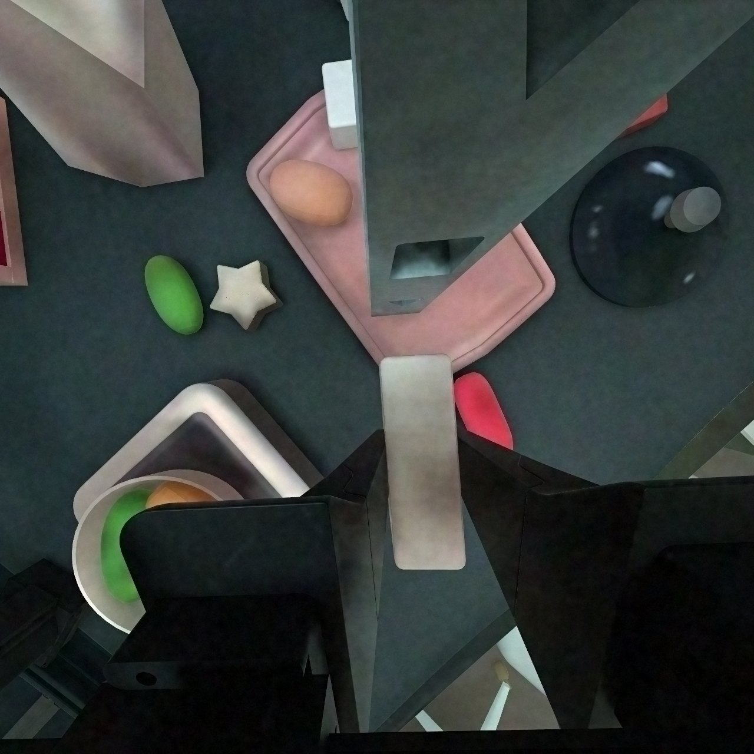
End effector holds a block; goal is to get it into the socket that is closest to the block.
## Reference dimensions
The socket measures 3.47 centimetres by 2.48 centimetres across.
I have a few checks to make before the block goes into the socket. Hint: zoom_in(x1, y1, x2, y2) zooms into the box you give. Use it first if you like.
zoom_in(190, 140, 650, 600)
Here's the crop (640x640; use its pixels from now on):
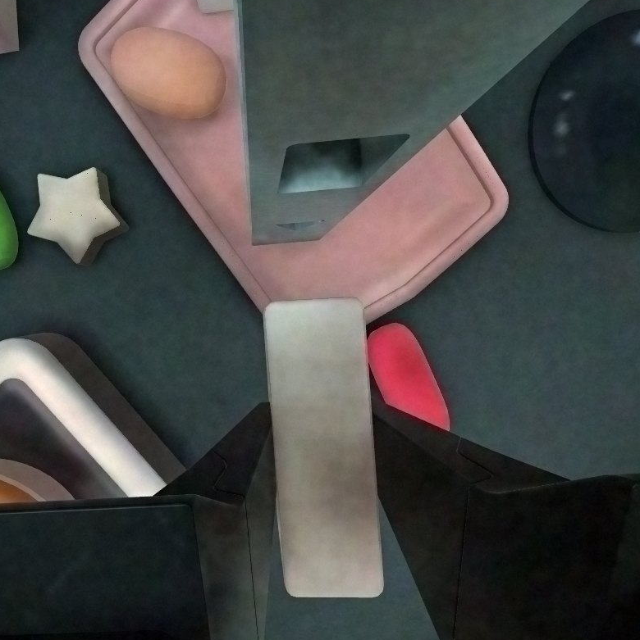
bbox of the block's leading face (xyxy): [263, 294, 362, 305]
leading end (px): (305,301)
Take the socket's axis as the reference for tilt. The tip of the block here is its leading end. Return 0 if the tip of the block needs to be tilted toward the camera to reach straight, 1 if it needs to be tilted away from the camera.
0
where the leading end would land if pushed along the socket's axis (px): (296,183)
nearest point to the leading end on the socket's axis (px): (340,298)
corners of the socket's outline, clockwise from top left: (287,143), (413,133), (361,186), (276,194)
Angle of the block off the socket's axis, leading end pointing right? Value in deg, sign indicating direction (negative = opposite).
0
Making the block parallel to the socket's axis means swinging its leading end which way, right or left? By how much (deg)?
0 degrees
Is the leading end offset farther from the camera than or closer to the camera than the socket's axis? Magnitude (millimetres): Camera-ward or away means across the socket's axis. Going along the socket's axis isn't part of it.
farther, 7.3 mm
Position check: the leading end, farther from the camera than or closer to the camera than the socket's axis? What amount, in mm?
farther, 7.3 mm
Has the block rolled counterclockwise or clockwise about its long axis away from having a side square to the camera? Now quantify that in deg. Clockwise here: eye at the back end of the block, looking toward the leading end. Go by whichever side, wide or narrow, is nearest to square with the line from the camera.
clockwise, 7 degrees
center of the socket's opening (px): (332,169)
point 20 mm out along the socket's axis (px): (337,252)
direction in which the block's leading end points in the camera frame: [-0.07, -1.00, -0.03]
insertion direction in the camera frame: [-0.08, -0.99, -0.09]
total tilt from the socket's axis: 3 degrees
